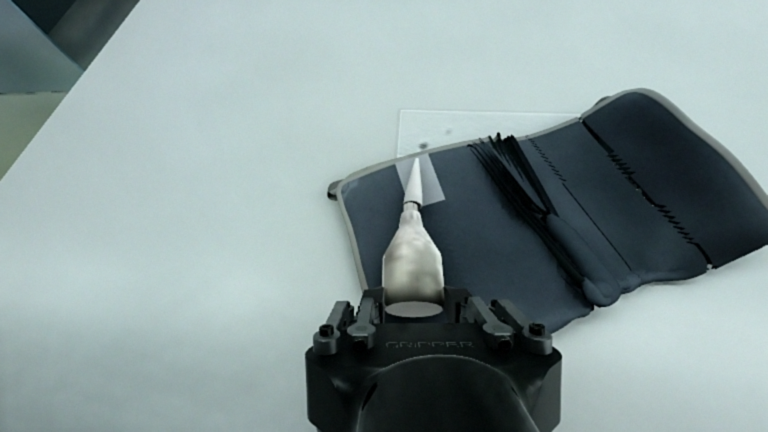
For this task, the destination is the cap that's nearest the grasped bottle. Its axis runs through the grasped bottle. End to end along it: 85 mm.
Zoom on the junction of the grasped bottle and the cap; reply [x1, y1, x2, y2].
[360, 170, 460, 270]
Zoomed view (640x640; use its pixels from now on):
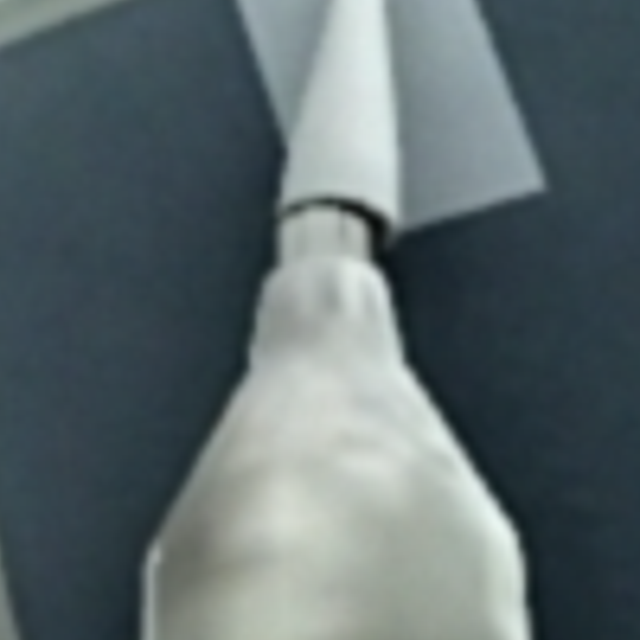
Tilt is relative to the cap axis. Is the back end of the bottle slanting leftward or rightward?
It slants rightward.
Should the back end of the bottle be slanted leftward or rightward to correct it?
It should be slanted leftward.
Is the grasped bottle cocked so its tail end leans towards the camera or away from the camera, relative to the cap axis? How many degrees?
towards, 1.6°
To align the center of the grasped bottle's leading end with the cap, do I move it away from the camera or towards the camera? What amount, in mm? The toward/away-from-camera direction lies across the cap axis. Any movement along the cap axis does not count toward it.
away, 1.4 mm
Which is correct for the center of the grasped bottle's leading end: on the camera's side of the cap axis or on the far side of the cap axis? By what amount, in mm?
camera's side, 1.4 mm
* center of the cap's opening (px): (336, 229)
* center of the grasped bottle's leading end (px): (322, 232)
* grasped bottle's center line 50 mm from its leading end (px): (334, 590)
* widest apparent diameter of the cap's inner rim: 102 px
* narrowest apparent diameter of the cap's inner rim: 55 px
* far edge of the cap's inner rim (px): (333, 256)
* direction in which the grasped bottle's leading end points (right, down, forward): [0.02, -0.85, 0.53]
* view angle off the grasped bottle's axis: 56.2°
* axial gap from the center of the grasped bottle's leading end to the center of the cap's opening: 1.5 mm
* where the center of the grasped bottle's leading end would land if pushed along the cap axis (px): (323, 222)
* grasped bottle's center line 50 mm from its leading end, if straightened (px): (287, 592)
